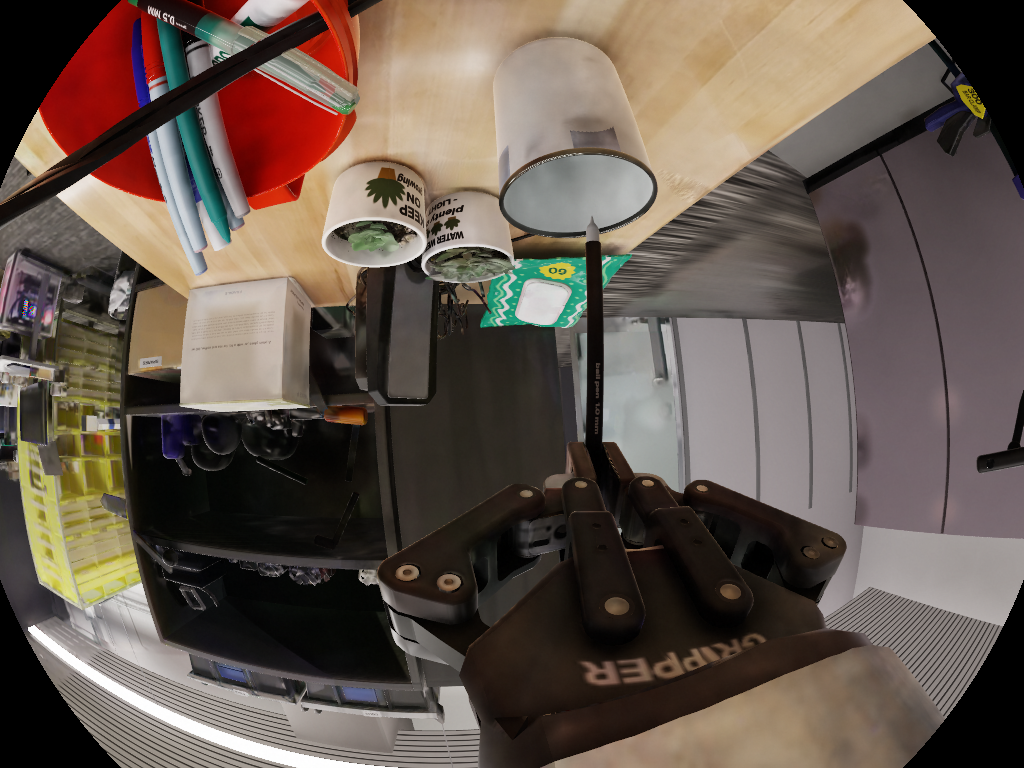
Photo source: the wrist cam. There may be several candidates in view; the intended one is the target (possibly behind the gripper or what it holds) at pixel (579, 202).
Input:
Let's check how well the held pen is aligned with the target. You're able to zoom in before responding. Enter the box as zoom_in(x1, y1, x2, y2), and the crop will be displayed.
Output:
zoom_in(450, 70, 720, 340)
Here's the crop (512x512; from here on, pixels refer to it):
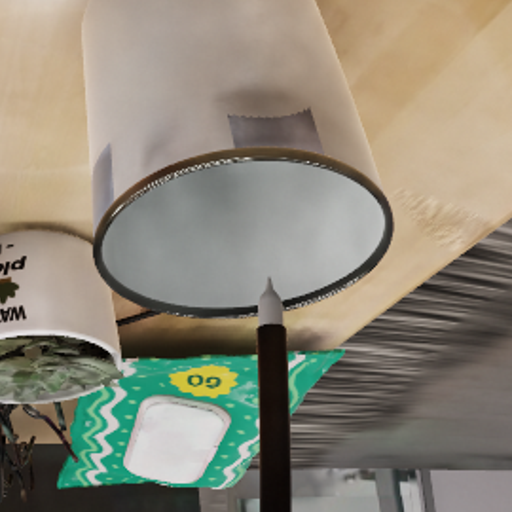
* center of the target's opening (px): (246, 251)
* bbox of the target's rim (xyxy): [101, 160, 386, 317]
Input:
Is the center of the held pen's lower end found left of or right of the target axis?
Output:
right
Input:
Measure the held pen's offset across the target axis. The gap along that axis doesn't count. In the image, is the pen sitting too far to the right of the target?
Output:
Yes
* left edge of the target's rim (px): (106, 276)
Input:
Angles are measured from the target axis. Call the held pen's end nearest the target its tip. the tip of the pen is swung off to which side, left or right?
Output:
right
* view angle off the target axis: 57.6°
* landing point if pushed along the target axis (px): (266, 265)
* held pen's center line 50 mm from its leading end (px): (275, 467)
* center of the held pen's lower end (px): (268, 276)
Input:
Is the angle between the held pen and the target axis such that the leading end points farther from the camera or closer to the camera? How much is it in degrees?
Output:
closer, 1.4°
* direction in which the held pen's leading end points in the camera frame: [0.02, -1.00, 0.05]
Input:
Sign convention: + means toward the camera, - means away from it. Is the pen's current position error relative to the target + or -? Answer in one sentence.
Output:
The error is -.
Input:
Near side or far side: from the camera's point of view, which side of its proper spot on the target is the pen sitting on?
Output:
Far side
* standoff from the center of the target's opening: 3.6 mm
